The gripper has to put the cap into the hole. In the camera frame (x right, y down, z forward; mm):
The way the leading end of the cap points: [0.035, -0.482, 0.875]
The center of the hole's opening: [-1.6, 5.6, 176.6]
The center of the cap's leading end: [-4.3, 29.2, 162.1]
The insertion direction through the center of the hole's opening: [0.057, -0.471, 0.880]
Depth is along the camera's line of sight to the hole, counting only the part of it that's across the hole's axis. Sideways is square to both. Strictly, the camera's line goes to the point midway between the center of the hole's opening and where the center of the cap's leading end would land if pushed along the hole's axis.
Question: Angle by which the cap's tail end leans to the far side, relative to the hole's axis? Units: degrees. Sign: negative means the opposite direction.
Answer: 1
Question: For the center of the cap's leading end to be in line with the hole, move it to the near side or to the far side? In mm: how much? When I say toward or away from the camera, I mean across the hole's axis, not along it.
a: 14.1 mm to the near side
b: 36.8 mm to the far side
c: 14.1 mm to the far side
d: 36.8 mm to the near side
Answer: a
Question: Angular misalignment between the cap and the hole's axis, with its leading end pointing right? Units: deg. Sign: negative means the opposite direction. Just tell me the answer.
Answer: -1
